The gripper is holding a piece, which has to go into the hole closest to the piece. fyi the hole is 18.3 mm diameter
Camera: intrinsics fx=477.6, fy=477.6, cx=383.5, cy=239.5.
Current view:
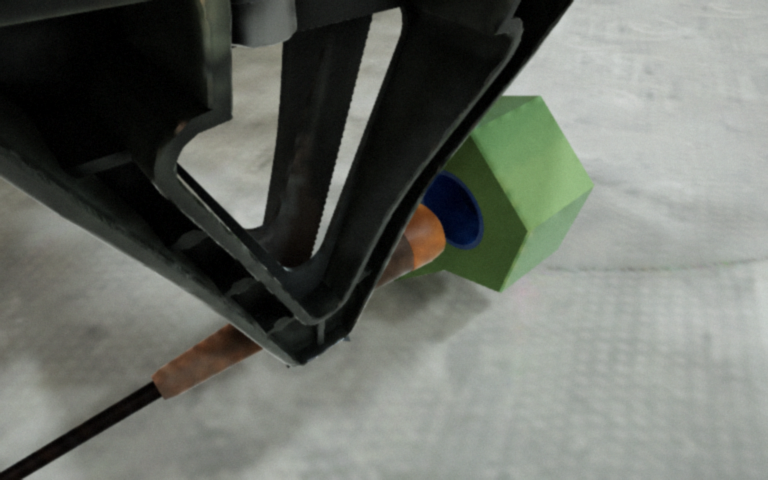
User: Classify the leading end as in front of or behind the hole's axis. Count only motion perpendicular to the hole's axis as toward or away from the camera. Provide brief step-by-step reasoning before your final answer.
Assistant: Leading end at [431, 225], hole at [449, 210]
Gap along the axis ≈ 7.6 mm
Pushed straight in, it lands at [455, 210]
Its miss has a component of 4.3 px toward the viewer
Scale that way ≈ 2.49 px/mm
Offset = 4.3 / 2.49 = 1.7 mm
=> In front
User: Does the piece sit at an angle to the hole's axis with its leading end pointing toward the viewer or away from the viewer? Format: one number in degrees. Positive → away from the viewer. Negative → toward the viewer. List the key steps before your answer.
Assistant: If it were straight, the piece would be seen about 58° from end-on
It's seen about 58° from end-on
Its back end leans 58 - 58 = 0°
=> 0
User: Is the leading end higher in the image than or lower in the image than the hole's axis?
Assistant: Lower
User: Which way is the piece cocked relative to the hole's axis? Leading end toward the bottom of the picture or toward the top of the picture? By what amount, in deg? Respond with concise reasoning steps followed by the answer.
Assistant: Leading end at [431, 225]
50 mm back along its center line: [224, 348]
If it were straight, that would be at [226, 351]
The difference has a component of 3.2 px toward the top of the picture
At about 5.64 px/mm, that's 3.2 / 5.64 = 0.6 mm
Its back end leans asin(0.6 / 50) = 1° that way, so its leading end points toward the bottom of the picture
=> Down, 1°
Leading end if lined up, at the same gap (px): [426, 224]
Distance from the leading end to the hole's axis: 1.9 mm
